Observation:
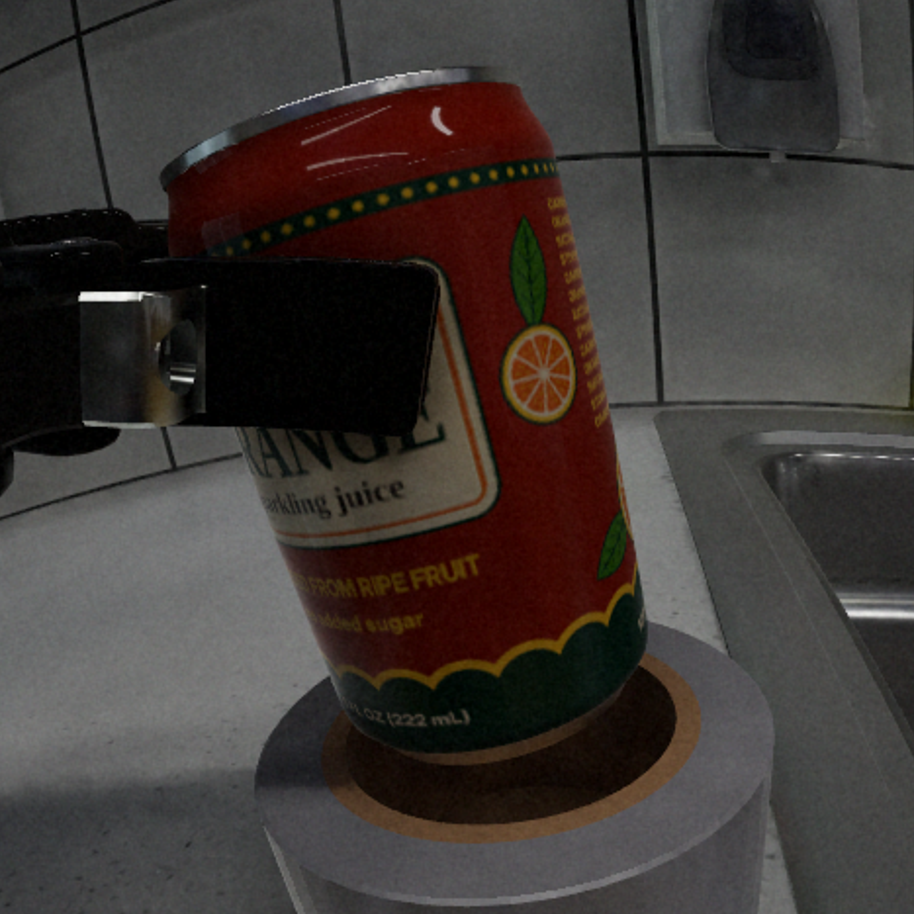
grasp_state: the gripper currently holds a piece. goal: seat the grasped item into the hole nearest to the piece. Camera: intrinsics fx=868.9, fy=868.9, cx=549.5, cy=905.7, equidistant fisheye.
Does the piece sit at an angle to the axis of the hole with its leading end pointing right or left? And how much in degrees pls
7° right
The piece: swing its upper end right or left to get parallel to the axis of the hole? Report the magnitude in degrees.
7° right
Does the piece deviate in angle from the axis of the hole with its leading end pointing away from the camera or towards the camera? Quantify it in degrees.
1° away
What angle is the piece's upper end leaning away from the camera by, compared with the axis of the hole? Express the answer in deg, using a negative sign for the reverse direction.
-1
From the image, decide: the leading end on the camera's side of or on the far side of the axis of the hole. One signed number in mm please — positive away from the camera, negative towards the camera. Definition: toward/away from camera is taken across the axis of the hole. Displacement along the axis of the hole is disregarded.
2.9
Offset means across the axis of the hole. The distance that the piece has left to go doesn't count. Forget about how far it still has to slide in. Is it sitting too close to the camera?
No
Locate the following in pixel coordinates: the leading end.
(502, 688)
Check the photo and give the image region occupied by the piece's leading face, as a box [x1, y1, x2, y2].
[378, 623, 631, 768]
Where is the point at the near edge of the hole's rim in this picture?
(523, 821)
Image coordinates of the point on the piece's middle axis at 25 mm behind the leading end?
(467, 570)
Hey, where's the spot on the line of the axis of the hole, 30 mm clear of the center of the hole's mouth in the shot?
(487, 573)
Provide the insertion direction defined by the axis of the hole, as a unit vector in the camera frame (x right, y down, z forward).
[0.09, 0.71, 0.70]
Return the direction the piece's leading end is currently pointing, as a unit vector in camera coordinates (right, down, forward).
[0.21, 0.68, 0.70]
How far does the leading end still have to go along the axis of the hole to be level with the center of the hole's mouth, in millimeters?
5.4 mm
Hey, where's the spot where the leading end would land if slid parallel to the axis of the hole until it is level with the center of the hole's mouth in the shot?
(505, 712)
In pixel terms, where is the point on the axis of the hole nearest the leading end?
(505, 695)
